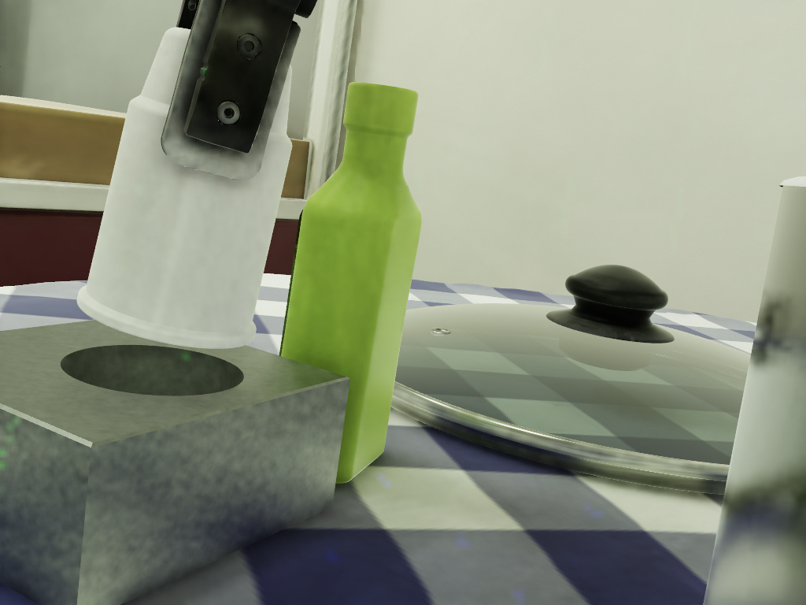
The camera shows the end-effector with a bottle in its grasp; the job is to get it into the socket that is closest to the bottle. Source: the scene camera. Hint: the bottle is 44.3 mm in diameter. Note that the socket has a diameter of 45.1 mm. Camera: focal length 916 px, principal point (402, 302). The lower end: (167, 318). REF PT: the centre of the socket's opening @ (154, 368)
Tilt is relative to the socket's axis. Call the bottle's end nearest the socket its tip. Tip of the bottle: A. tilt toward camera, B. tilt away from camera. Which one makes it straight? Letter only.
A
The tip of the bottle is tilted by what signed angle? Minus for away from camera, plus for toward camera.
-3°
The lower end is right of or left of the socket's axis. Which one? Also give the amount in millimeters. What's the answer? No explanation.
Right, 2.0 mm
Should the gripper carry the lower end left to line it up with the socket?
Yes
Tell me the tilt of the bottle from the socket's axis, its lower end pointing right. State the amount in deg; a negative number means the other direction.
-7
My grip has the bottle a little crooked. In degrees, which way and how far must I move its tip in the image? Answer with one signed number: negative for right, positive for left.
-7°
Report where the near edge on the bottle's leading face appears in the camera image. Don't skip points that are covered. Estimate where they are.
(165, 343)
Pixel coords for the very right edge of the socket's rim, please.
(243, 375)
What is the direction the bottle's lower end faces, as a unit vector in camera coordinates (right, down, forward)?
[-0.27, 0.95, 0.19]
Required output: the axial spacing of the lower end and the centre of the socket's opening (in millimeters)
13.4 mm
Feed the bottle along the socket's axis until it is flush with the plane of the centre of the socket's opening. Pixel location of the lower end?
(162, 369)
